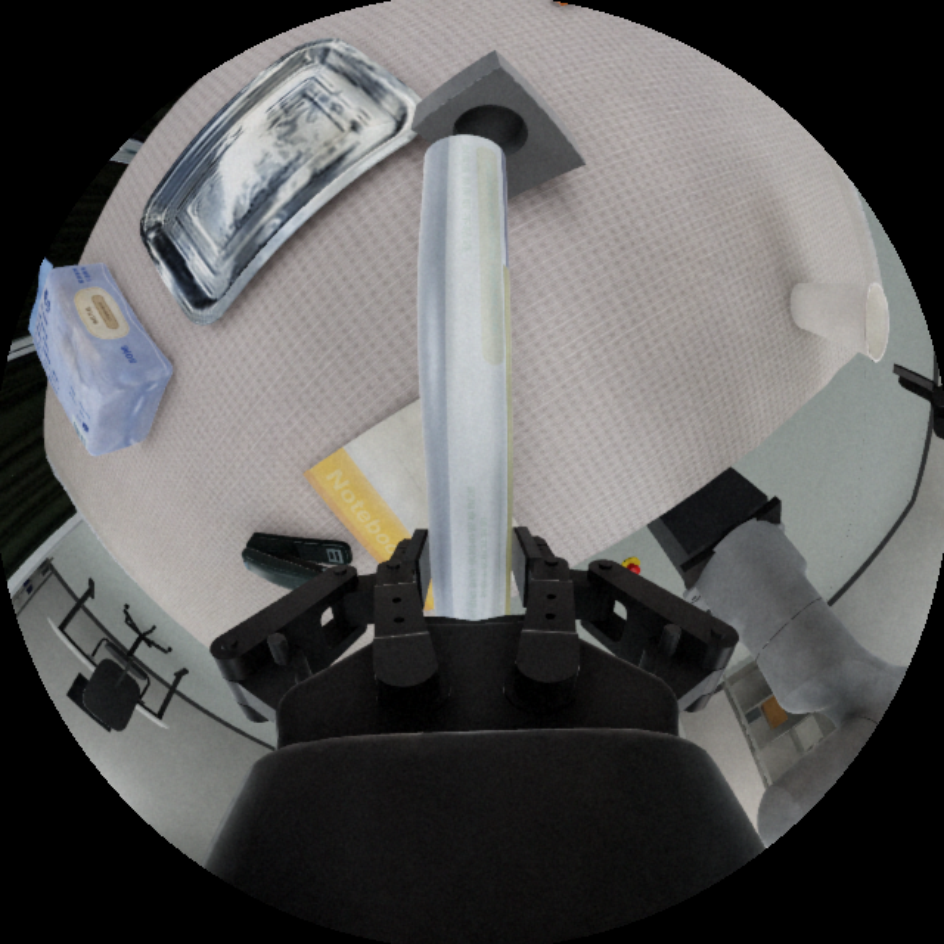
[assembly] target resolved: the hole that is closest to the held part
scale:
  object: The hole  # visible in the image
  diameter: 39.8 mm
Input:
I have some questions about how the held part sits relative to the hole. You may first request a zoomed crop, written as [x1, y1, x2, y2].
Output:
[250, 20, 640, 410]
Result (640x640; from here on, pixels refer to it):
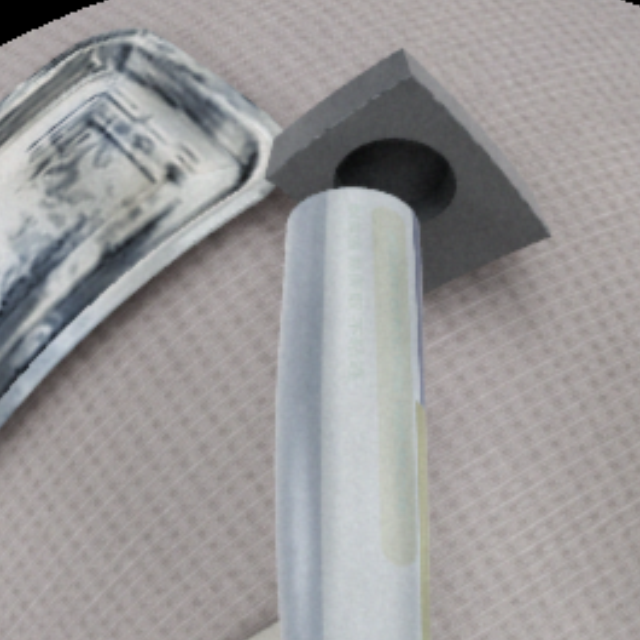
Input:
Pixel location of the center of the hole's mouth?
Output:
(395, 185)
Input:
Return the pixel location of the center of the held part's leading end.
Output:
(352, 225)
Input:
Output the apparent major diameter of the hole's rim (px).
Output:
123 px
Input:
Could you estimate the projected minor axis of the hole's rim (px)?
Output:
89 px
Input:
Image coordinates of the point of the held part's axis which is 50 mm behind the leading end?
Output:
(354, 353)
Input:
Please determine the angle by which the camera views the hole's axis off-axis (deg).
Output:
28.8°
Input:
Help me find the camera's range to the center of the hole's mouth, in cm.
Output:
21.0 cm
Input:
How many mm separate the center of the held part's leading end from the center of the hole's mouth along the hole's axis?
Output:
28 mm
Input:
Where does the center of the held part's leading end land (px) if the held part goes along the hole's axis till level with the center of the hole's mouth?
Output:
(351, 185)
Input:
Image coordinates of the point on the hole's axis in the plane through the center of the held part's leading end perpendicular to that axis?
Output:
(399, 224)
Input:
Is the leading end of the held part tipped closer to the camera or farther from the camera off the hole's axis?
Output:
Closer
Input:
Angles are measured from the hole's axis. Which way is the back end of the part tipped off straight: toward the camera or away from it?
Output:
The back end is tipped away from the camera.
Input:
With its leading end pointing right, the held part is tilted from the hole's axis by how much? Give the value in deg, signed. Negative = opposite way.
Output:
0.8
